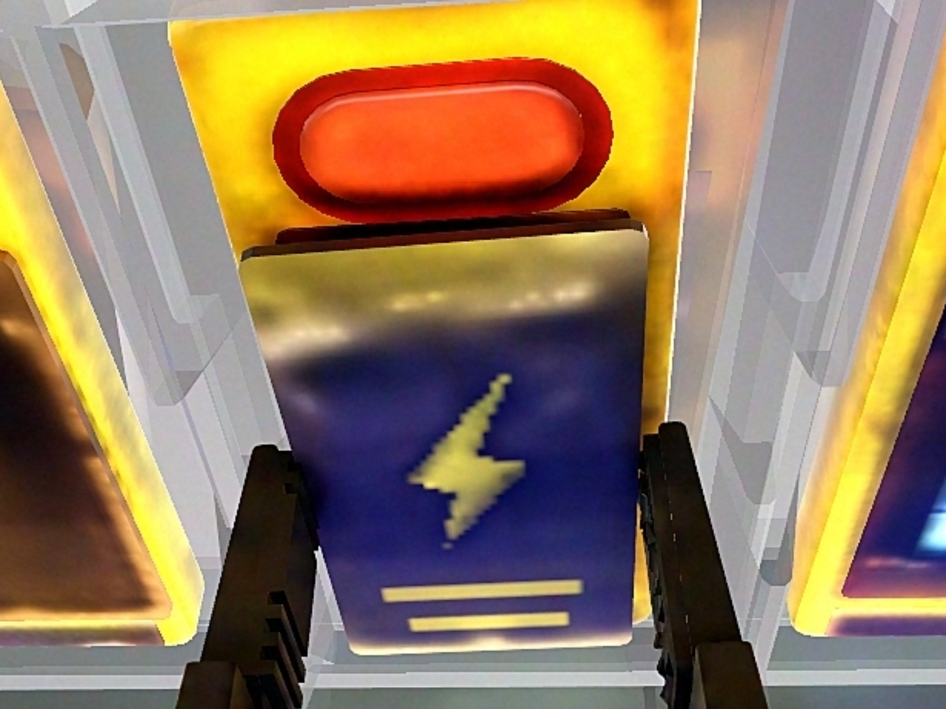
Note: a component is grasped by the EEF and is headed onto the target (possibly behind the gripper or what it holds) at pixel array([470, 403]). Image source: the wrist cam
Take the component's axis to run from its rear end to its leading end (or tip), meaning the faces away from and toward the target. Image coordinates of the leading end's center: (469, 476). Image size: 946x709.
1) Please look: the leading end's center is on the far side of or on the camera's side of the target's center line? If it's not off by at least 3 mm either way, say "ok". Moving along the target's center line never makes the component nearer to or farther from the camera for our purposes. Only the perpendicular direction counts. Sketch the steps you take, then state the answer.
Leading end at (469, 476), target at (470, 403)
Gap along the axis ≈ 10.0 mm
Pushed straight on, it lands at (470, 424)
Its miss has a component of 20.9 px away from the camera
Scale that way ≈ 4.51 px/mm
Offset = 20.9 / 4.51 = 4.6 mm
Answer: far side
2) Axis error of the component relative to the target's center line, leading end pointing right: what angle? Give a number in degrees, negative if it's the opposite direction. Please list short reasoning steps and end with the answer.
Leading end at (469, 476)
10 mm back along its center line: (469, 531)
If it were straight, that would be at (468, 532)
The difference has a component of 1.1 px right
At about 7.23 px/mm, that's 1.1 / 7.23 = 0.2 mm
Its rear end leans asin(0.2 / 10) = 1° that way, so its leading end points left
Answer: -1
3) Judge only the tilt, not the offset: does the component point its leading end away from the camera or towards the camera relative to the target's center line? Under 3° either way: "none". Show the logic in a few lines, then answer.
Leading end at (469, 476)
10 mm back along its center line: (469, 531)
If it were straight, that would be at (468, 532)
The difference has a component of 1.0 px towards the camera
At about 4.26 px/mm, that's 1.0 / 4.26 = 0.2 mm
Its rear end leans asin(0.2 / 10) = 1° that way, so its leading end points away from the camera
Answer: none
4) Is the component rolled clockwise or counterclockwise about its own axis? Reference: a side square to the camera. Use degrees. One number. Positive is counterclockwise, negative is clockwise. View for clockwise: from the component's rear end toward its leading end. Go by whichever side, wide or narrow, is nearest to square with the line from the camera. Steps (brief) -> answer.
Across its leading end, its midline runs from (306, 485) to (637, 467)
Square to the camera, that would run from (304, 476) to (636, 476)
So it's rolled about 5° counterclockwise
Answer: 5
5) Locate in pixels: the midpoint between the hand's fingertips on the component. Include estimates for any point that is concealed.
(469, 474)
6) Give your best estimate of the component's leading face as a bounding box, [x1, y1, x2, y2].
[236, 217, 647, 645]
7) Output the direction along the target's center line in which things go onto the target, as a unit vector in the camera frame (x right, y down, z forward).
[0.04, -0.76, 0.65]
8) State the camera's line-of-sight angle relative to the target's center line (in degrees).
48
